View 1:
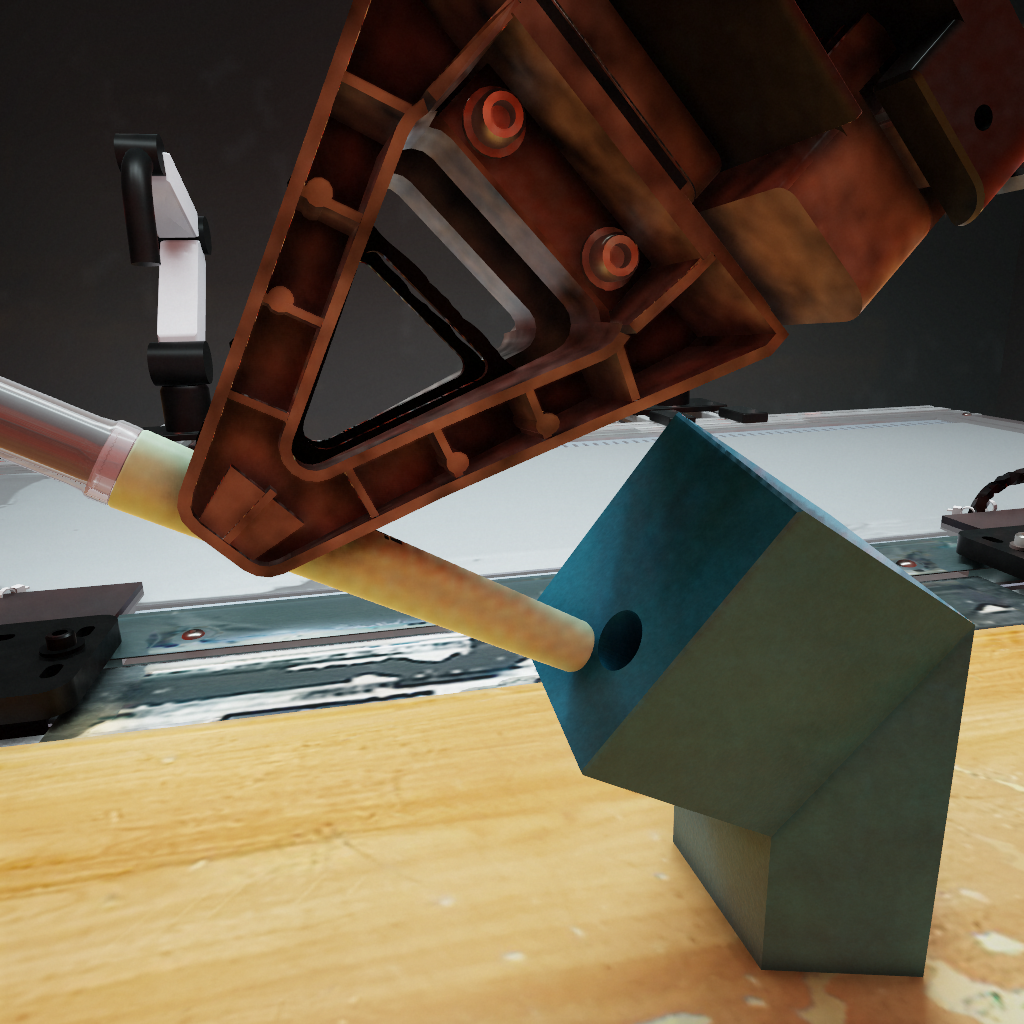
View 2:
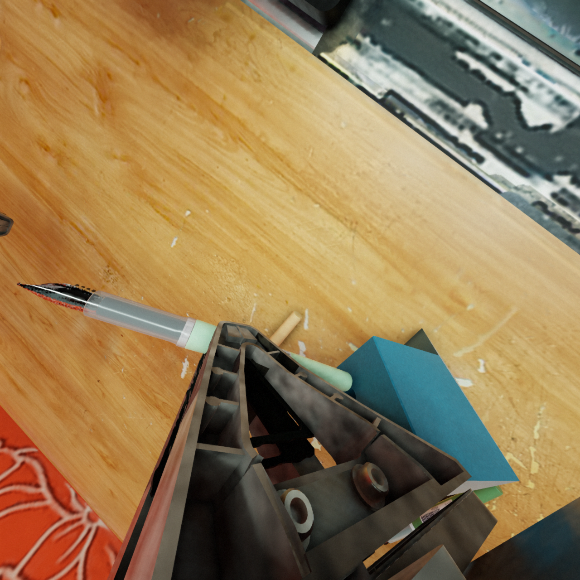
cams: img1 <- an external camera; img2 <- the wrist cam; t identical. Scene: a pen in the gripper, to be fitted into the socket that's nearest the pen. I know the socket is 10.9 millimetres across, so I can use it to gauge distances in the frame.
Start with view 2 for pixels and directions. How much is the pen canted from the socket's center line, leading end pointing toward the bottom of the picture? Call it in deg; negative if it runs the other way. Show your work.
Leading end at (346, 382)
50 mm back along its center line: (257, 354)
If it were straight, that would be at (253, 363)
The difference has a component of 9.9 px toward the top of the picture
At about 2.44 px/mm, that's 9.9 / 2.44 = 4.1 mm
Its back end leans asin(4.1 / 50) = 5° that way, so its leading end points toward the bottom of the picture
Answer: 5
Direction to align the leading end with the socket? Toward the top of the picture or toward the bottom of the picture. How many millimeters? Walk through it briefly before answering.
Leading end at (346, 382), socket at (348, 398)
Gap along the axis ≈ 2.1 mm
Pushed straight in, it lands at (350, 382)
Its miss has a component of 16.2 px toward the top of the picture
Scale that way ≈ 2.14 px/mm
Offset = 16.2 / 2.14 = 7.6 mm
Answer: Down, 7.6 mm
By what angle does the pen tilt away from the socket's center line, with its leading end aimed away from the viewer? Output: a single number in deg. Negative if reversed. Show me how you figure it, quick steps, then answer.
If it were straight, the pen would be seen about 51° from end-on
It's seen about 50° from end-on
Its back end leans 51 - 50 = 1° toward the viewer, so its leading end points away from the viewer
Answer: 1
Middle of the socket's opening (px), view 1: (619, 640)
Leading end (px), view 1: (580, 648)
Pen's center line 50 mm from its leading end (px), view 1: (319, 544)
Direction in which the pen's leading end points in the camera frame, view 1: [0.84, 0.39, 0.39]
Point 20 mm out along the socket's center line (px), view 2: (314, 393)
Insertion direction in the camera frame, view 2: [0.89, 0.30, 0.35]
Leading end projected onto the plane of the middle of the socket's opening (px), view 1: (589, 652)
